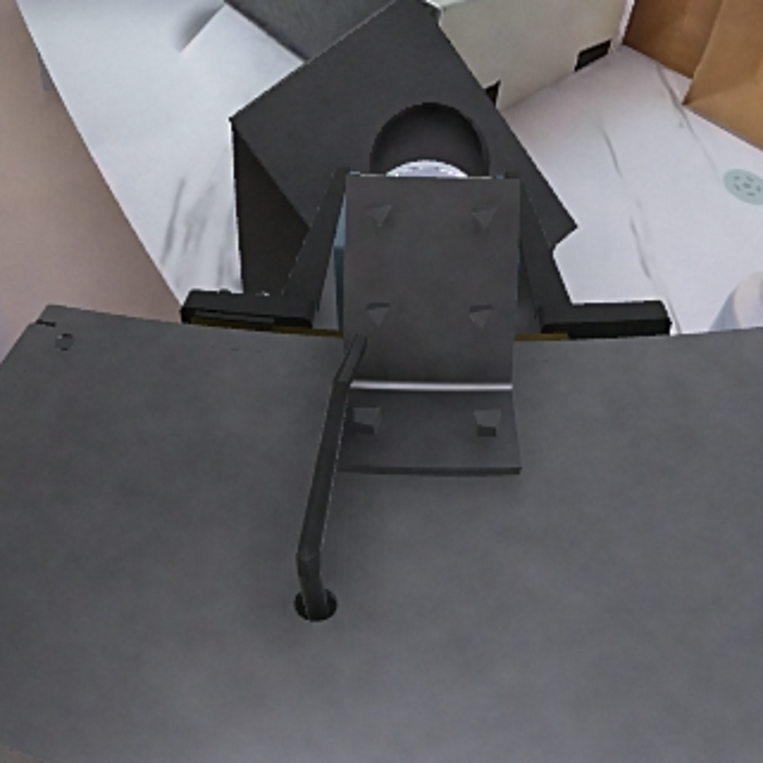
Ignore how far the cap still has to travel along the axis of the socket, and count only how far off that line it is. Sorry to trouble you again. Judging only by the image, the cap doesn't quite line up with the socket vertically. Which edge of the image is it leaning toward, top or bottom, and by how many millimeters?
Bottom, 15.5 mm

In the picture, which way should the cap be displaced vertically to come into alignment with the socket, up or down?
Up

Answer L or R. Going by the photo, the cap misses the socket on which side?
L

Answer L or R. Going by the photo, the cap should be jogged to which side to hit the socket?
R

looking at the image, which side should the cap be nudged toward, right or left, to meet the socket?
right

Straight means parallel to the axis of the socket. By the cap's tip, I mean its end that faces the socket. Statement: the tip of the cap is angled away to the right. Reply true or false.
true
